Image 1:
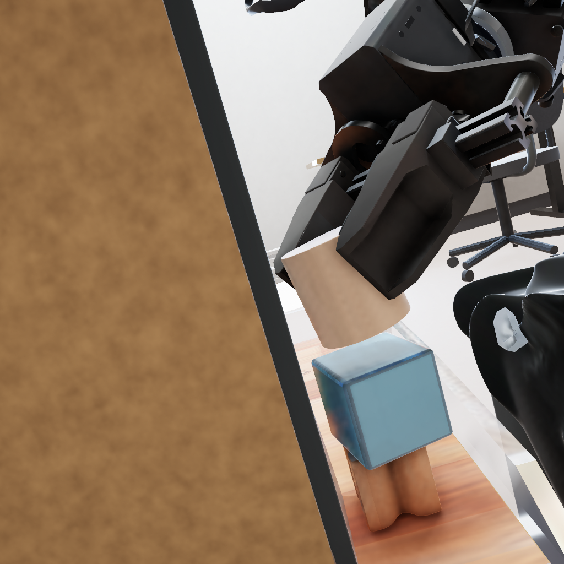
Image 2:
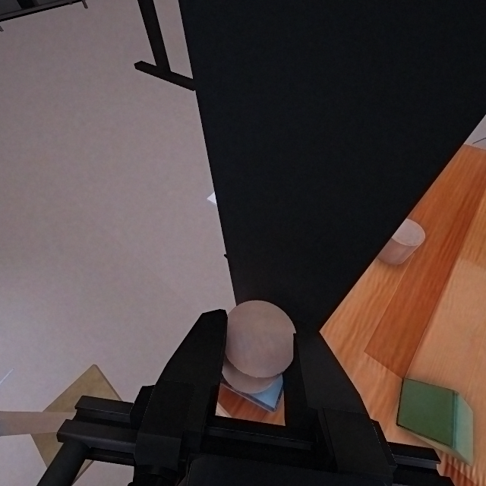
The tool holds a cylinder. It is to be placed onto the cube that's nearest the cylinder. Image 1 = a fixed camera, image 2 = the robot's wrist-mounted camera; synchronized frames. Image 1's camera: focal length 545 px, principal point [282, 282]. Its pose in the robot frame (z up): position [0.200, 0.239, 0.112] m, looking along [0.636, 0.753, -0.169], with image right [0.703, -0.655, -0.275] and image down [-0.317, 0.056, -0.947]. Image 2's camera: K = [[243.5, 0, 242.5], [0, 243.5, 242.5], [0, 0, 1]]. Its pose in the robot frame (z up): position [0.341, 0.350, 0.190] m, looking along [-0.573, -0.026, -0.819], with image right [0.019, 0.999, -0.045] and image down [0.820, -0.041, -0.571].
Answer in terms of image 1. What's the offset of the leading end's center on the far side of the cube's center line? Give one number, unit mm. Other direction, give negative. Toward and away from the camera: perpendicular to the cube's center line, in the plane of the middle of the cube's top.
-3.8

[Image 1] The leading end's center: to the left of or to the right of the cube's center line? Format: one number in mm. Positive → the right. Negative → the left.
1.7

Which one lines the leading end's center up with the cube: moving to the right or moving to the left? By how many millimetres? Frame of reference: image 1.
left, 1.7 mm

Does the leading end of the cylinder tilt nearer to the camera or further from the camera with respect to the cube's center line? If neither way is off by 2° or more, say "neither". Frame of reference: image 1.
neither

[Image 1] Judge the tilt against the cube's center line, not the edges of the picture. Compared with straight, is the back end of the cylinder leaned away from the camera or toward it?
Away from the camera
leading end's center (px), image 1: [365, 325]
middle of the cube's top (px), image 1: [367, 354]
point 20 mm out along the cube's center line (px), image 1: [351, 294]
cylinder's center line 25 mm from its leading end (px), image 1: [331, 251]
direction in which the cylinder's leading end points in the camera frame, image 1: [0.43, 0.89, 0.12]
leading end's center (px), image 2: [250, 357]
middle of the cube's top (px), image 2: [258, 364]
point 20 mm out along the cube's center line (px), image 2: [258, 357]
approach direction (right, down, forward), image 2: [0.04, 0.57, 0.82]
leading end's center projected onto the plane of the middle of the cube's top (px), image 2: [250, 361]
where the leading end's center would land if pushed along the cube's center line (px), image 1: [374, 356]

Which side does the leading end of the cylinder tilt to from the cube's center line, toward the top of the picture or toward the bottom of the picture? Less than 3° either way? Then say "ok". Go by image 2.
down

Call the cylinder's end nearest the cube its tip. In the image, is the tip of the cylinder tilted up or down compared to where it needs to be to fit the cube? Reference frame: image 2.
down
